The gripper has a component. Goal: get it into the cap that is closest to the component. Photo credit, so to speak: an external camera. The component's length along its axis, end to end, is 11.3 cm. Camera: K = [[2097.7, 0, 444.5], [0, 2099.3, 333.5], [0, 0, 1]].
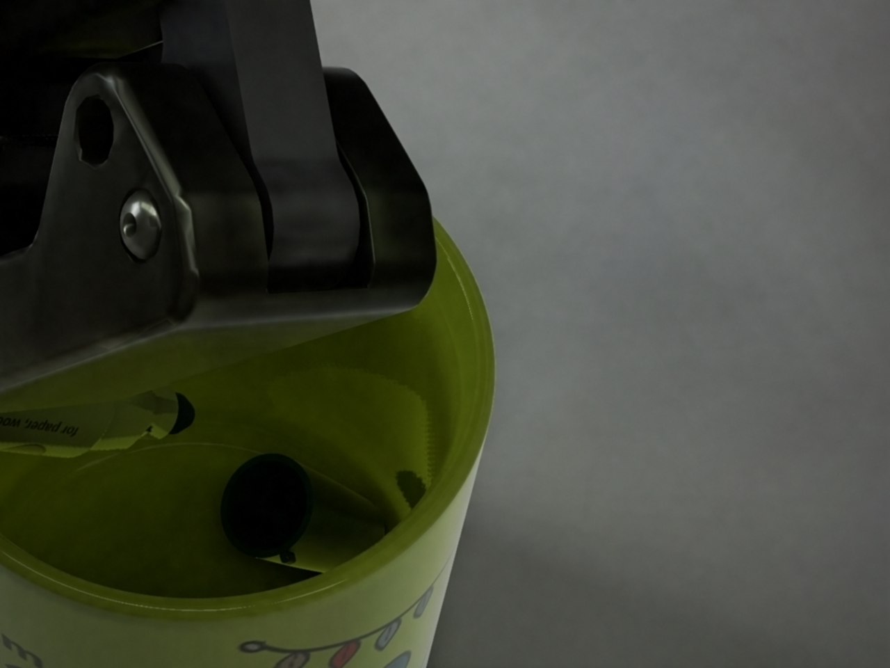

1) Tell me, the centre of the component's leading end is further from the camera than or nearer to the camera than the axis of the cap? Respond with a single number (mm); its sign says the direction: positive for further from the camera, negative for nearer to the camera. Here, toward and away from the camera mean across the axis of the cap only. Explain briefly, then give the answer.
Leading end at (188, 415), cap at (266, 505)
Gap along the axis ≈ 35.7 mm
Pushed straight in, it lands at (300, 462)
Its miss has a component of 15.2 px nearer to the camera
Scale that way ≈ 5.14 px/mm
Offset = 15.2 / 5.14 = 3.0 mm
Answer: -3.0
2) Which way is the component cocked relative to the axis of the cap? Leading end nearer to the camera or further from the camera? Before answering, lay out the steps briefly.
Leading end at (188, 415)
10 mm back along its center line: (143, 408)
If it were straight, that would be at (153, 400)
The difference has a component of 6.6 px further from the camera
At about 5.57 px/mm, that's 6.6 / 5.57 = 1.2 mm
Its rear end leans asin(1.2 / 10) = 7° that way, so its leading end points nearer to the camera
Answer: Nearer
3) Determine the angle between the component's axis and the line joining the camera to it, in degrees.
42°
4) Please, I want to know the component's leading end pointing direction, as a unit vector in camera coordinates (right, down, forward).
[0.56, 0.13, 0.82]
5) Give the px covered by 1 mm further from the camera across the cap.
5.1
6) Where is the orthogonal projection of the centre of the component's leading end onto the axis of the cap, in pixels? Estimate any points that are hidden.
(151, 462)
